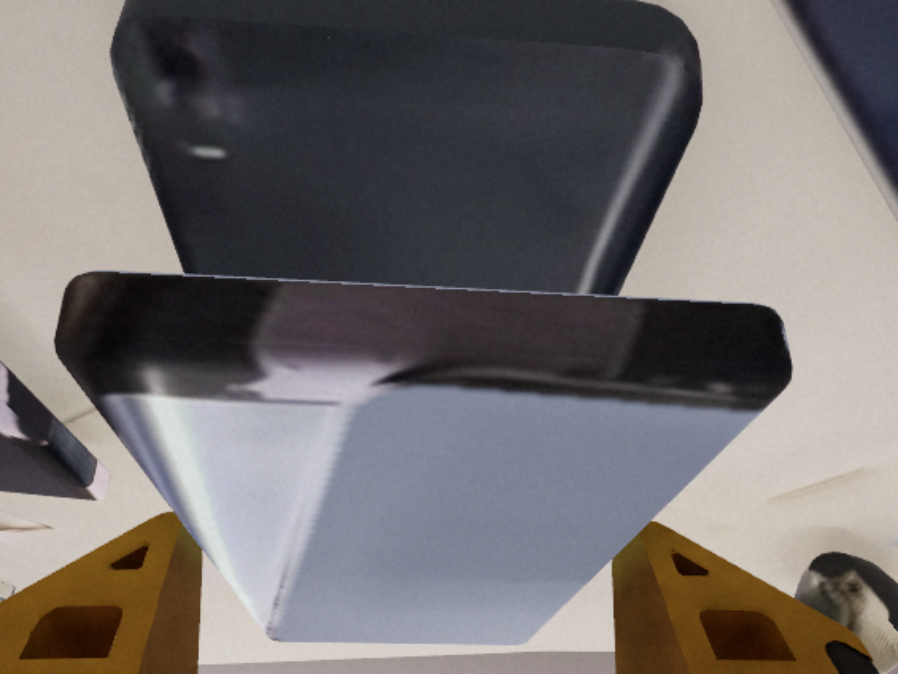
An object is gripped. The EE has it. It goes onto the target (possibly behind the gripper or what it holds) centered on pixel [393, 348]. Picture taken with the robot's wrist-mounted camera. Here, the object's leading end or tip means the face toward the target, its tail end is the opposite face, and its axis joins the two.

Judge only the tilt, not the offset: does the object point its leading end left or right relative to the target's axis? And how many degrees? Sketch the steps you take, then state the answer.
Leading end at (399, 516)
10 mm back along its center line: (399, 574)
If it were straight, that would be at (392, 574)
The difference has a component of 6.5 px right
At about 6.14 px/mm, that's 6.5 / 6.14 = 1.1 mm
Its tail end leans asin(1.1 / 10) = 6° that way, so its leading end points left
Answer: Left, 6 degrees
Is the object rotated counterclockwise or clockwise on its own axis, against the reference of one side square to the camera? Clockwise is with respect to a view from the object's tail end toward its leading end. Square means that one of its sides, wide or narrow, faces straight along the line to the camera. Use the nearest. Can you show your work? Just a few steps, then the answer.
Across its leading end, its midline runs from (189, 512) to (600, 521)
Square to the camera, that would run from (191, 515) to (603, 517)
So it's rolled about 3° clockwise
Answer: Clockwise
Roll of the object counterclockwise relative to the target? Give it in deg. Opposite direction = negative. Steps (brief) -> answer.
Across its leading end, its midline runs from (189, 512) to (600, 521)
Matched to the target, that would run from (190, 514) to (602, 519)
So it's rolled about 2° clockwise
Answer: -2
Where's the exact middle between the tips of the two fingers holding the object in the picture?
(411, 534)
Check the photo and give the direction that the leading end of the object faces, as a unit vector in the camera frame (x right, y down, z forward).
[-0.01, -0.92, 0.40]
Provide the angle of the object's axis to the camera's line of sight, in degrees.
71 degrees
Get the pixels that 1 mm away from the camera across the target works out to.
2.8
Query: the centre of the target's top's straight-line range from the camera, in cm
15.3 cm
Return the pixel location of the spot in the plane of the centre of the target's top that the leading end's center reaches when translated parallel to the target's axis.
(419, 351)
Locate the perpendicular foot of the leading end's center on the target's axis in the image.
(371, 513)
